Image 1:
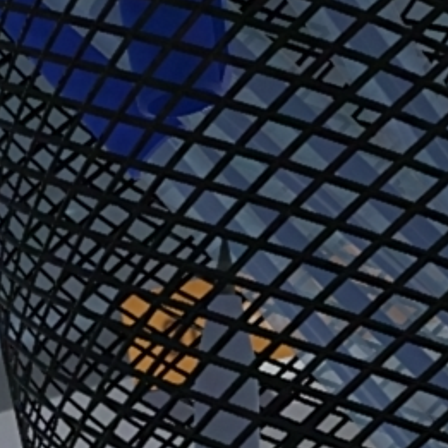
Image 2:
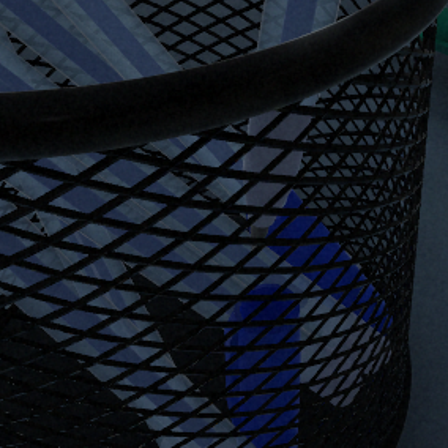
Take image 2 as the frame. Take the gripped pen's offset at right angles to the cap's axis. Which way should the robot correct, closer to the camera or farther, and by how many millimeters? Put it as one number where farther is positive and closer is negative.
+5 mm
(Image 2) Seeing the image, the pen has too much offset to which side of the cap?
The left
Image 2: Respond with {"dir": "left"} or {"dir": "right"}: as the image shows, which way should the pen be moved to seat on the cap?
{"dir": "right"}
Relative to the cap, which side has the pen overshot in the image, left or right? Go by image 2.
Left
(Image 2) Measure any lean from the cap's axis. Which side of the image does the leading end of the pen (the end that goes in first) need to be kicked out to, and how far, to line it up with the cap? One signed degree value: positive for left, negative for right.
-10°
